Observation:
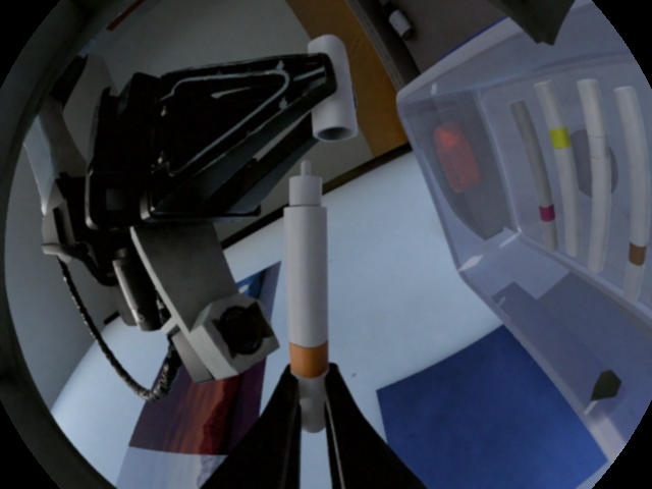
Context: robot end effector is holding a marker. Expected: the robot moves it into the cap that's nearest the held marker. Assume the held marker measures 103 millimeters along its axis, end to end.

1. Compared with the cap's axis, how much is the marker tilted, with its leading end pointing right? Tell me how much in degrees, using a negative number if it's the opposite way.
4
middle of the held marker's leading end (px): [305, 160]
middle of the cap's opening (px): [335, 134]
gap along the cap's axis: 5.8 mm
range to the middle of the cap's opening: 7.8 cm
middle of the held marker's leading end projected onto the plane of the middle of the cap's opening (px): [304, 143]
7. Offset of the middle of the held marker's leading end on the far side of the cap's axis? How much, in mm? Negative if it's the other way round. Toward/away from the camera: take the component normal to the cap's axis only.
6.3
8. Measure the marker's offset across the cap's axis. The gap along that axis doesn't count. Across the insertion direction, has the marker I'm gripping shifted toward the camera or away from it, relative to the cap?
It has shifted away from the camera.
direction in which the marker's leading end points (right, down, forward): [-0.01, -1.00, -0.08]
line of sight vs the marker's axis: 75°
